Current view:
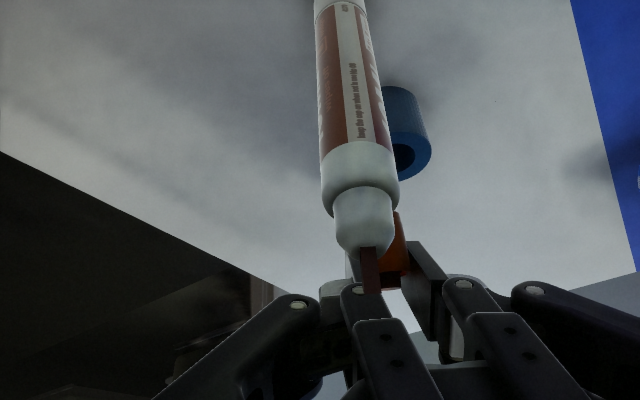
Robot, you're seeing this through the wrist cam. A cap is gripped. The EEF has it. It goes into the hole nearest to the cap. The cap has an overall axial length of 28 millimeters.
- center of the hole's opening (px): (392, 159)
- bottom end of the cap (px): (380, 216)
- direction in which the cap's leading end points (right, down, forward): [-0.07, -0.94, 0.32]
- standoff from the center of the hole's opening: 26.1 mm
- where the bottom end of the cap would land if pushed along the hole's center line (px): (371, 165)
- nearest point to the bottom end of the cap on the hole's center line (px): (403, 209)
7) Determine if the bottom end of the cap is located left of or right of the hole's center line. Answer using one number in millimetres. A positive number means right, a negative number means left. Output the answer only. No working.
-9.1
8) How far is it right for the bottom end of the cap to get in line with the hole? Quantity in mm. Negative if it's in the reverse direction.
9.1
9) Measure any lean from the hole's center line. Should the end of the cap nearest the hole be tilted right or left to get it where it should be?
left
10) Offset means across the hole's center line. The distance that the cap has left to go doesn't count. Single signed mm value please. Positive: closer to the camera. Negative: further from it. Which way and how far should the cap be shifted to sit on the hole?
1.4
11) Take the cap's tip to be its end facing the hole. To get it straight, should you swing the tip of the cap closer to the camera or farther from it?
farther
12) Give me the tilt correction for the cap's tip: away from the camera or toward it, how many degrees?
Away from the camera, 17°
